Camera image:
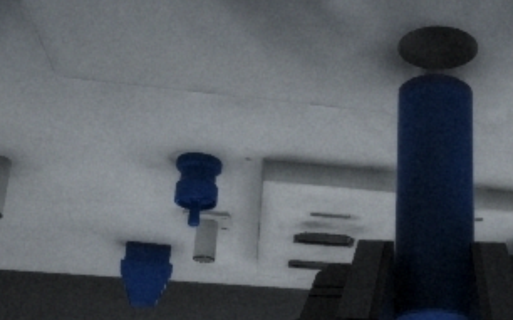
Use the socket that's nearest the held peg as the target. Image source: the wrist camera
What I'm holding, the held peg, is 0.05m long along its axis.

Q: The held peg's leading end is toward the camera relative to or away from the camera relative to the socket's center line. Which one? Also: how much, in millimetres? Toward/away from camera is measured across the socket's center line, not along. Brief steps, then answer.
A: Leading end at [435, 91], socket at [438, 49]
Gap along the axis ≈ 6.8 mm
Pushed straight in, it lands at [435, 63]
Its miss has a component of 14.5 px away from the camera
Scale that way ≈ 2.47 px/mm
Offset = 14.5 / 2.47 = 5.9 mm
Answer: Away, 5.9 mm

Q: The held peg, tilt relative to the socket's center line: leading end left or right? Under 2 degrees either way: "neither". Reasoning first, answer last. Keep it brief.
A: Leading end at [435, 91]
30 mm back along its center line: [433, 223]
If it were straight, that would be at [434, 223]
The difference has a component of 0.7 px left
At about 4.91 px/mm, that's 0.7 / 4.91 = 0.1 mm
Its tail end leans asin(0.1 / 30) = 0° that way
Answer: neither

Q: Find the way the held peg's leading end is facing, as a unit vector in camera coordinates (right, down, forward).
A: [0.02, -0.95, 0.30]

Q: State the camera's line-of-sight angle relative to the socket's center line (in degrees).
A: 59 degrees
